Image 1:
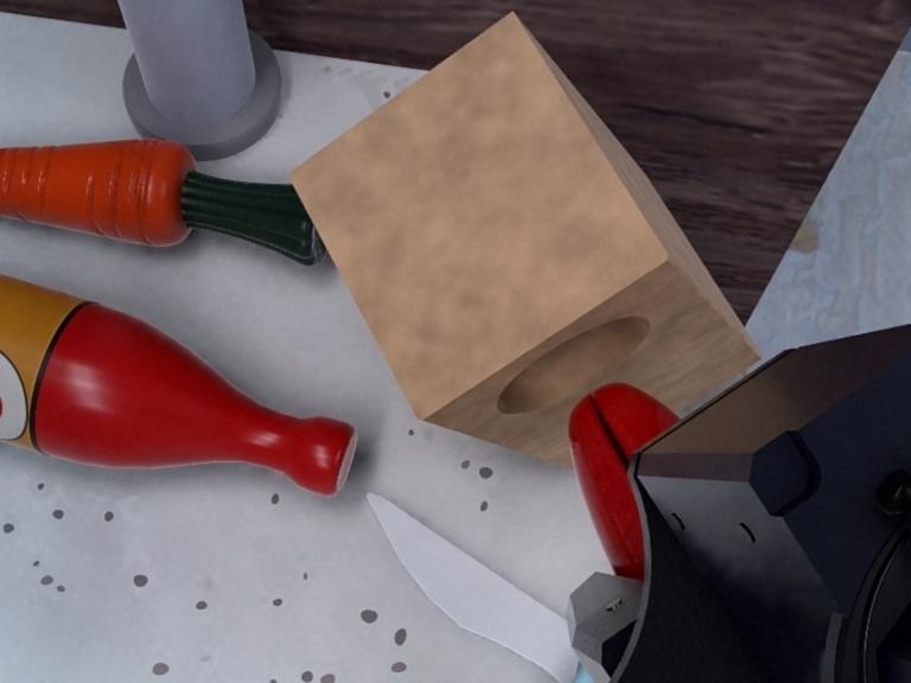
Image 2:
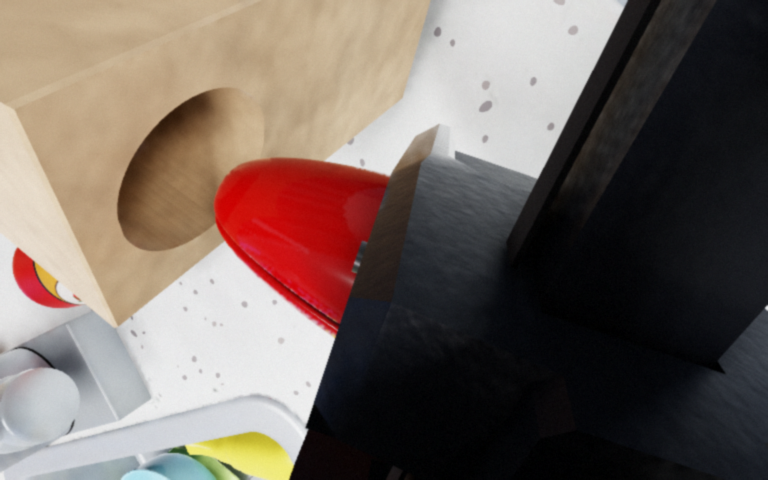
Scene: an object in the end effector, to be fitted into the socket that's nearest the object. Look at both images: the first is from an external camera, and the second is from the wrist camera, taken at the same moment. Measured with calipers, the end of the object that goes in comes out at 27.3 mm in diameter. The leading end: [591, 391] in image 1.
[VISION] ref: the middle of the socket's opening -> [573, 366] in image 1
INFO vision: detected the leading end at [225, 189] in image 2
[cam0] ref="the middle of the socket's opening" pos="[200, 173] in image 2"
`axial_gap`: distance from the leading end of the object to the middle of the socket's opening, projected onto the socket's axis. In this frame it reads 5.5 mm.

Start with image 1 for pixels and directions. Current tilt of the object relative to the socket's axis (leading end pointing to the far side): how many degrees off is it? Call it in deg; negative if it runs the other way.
-11
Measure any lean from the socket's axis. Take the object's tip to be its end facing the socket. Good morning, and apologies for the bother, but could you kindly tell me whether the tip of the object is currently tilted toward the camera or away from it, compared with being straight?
Toward
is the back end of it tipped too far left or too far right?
right
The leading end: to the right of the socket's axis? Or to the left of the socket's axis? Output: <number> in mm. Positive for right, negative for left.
0.4
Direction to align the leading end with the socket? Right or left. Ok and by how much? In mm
0.4 mm left
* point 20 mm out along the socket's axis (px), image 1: [630, 464]
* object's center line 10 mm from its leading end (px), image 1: [622, 440]
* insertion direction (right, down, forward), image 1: [-0.46, -0.82, 0.34]
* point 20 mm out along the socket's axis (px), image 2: [294, 240]
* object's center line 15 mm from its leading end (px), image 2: [307, 228]
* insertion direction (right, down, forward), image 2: [-0.81, -0.55, 0.20]
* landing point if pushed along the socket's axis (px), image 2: [200, 172]
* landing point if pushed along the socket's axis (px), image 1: [575, 365]
